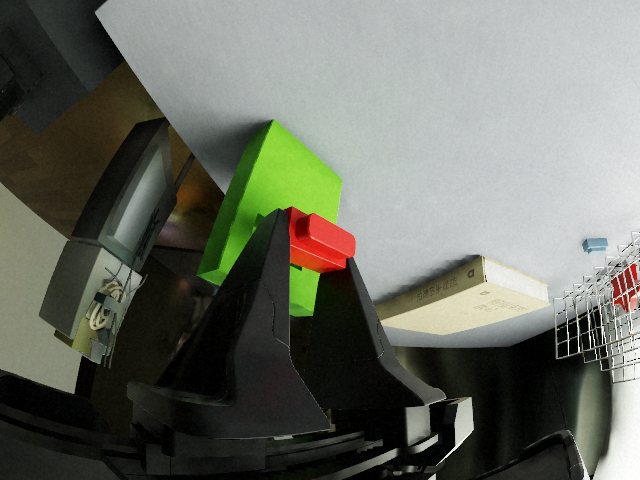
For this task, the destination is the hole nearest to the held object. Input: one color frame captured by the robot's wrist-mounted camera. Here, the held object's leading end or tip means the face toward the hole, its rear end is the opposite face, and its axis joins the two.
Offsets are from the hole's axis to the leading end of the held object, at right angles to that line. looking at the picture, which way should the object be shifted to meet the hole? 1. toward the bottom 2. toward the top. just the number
2

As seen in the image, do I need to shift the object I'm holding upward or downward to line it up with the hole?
upward

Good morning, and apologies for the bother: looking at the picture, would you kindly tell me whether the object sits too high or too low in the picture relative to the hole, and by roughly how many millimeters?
Too low, by 3 mm

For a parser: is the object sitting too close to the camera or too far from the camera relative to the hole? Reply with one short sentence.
It is too close to the camera.

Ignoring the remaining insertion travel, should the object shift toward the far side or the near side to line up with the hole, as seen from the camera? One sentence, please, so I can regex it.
It should shift toward the far side.

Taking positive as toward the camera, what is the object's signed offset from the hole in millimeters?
+11 mm

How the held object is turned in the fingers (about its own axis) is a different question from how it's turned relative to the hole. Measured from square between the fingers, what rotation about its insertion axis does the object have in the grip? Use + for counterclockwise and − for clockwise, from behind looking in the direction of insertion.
3°

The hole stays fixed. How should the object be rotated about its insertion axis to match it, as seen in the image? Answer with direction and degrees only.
clockwise 7 degrees

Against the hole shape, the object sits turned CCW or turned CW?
CCW
